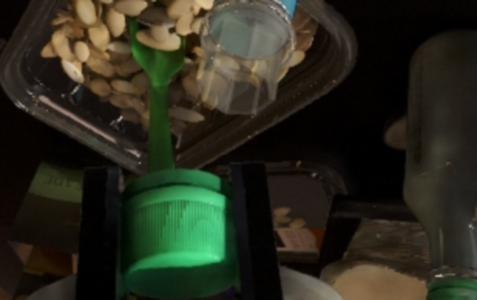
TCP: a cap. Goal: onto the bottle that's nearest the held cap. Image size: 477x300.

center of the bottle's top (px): [235, 89]
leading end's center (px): [176, 199]
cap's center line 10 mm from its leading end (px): [178, 240]
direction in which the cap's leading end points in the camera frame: [-0.03, -0.87, 0.49]
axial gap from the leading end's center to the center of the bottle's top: 36.5 mm
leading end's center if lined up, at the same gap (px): [206, 213]
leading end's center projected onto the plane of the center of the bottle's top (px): [210, 75]
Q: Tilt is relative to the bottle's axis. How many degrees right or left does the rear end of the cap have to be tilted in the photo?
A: 15° left.
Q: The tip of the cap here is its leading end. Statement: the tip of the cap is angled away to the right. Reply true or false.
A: false
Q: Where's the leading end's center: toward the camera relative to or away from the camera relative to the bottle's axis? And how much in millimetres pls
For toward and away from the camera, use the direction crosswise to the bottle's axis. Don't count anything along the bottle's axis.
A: 2.9 mm toward
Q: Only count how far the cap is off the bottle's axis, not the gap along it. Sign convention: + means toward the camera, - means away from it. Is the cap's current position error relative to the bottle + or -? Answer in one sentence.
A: The error is +.
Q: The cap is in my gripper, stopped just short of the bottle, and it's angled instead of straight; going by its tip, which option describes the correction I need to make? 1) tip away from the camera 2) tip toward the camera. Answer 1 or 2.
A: 2
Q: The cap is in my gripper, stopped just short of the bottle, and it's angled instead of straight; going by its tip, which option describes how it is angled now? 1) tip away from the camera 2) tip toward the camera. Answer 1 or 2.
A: 1
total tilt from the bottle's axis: 15 degrees
